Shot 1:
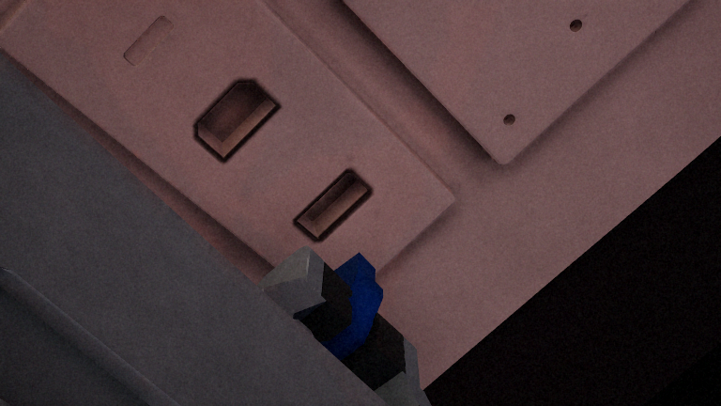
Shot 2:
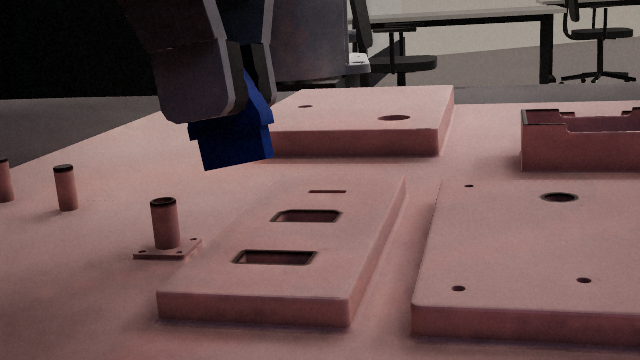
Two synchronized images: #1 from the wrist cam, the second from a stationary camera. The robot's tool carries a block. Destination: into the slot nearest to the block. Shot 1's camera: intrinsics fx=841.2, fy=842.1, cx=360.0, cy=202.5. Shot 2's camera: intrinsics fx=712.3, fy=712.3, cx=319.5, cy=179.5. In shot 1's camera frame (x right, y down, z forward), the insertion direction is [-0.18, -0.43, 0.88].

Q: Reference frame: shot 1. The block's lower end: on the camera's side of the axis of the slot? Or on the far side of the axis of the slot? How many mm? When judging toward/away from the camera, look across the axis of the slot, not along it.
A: 6 mm to the far side
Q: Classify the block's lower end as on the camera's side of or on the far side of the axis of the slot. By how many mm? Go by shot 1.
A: 6 mm to the far side
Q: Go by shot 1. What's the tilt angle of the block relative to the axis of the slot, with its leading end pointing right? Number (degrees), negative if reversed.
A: 13
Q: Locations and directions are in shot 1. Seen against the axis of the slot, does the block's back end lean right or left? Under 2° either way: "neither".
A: Left
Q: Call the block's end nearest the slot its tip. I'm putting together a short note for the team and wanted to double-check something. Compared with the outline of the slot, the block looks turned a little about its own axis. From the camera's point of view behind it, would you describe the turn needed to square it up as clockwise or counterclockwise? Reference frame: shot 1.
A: Counterclockwise
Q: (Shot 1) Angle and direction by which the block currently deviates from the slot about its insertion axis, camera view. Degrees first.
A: 2° clockwise
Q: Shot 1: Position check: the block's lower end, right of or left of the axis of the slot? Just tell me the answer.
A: Left
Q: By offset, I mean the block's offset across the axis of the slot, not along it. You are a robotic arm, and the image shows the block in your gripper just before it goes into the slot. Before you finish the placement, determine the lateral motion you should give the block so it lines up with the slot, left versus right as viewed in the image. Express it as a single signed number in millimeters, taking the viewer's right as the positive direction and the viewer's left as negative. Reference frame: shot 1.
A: +4 mm
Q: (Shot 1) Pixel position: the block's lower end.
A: (340, 280)
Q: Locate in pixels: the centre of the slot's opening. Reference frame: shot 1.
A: (332, 206)
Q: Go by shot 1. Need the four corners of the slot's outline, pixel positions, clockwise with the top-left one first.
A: (295, 221), (348, 171), (369, 191), (317, 239)
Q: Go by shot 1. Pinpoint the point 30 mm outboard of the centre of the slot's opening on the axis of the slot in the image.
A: (352, 260)
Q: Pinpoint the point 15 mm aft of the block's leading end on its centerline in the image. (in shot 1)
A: (337, 315)
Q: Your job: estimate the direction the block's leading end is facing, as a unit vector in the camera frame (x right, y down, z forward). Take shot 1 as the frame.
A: [0.03, -0.46, 0.88]
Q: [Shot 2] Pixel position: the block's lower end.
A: (239, 163)
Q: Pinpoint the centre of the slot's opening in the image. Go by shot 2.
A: (274, 257)
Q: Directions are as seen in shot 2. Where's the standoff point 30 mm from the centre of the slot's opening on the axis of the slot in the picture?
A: (265, 151)
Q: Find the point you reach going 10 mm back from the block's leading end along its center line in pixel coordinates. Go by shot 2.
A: (231, 126)
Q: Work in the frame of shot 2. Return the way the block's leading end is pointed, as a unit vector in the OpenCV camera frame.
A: [0.21, 0.97, 0.09]
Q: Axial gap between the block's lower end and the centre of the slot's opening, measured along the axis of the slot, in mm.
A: 27 mm
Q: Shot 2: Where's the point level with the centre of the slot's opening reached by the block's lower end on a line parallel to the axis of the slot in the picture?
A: (248, 260)
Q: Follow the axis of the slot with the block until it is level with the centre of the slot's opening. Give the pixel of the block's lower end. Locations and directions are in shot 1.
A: (324, 229)
